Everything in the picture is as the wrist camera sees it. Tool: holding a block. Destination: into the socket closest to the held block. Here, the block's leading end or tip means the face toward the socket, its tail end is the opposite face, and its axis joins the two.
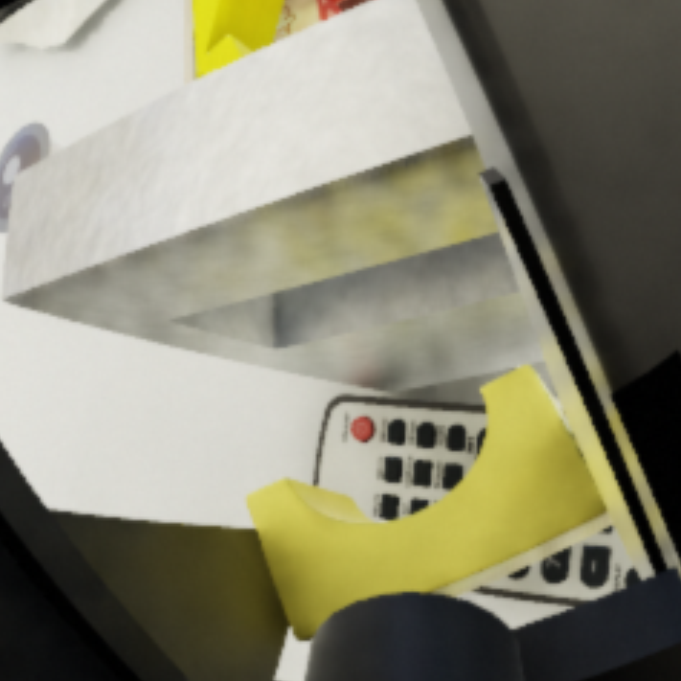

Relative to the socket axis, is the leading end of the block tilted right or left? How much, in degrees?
left, 14°
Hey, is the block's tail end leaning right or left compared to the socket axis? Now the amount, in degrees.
right, 14°
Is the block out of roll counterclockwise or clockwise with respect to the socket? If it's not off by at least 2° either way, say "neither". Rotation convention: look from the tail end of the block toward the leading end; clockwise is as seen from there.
clockwise
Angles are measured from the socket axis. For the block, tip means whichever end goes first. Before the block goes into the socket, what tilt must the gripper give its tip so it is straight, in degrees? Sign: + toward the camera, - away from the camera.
+14°
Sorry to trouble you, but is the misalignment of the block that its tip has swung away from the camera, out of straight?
Yes
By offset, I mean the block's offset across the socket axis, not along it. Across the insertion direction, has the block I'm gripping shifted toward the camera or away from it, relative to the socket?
It has shifted away from the camera.
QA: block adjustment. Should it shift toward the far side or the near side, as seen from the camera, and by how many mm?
Near side, 24 mm
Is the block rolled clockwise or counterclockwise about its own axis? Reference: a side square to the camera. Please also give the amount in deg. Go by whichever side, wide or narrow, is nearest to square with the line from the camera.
counterclockwise, 15°
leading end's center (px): [406, 447]
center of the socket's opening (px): [363, 302]
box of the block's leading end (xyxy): [242, 357, 555, 511]
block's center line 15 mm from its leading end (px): [434, 517]
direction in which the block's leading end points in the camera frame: [-0.36, -0.75, 0.56]
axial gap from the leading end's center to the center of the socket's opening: 0.023 m
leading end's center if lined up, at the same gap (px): [378, 439]
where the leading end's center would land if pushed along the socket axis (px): [393, 333]
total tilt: 19°
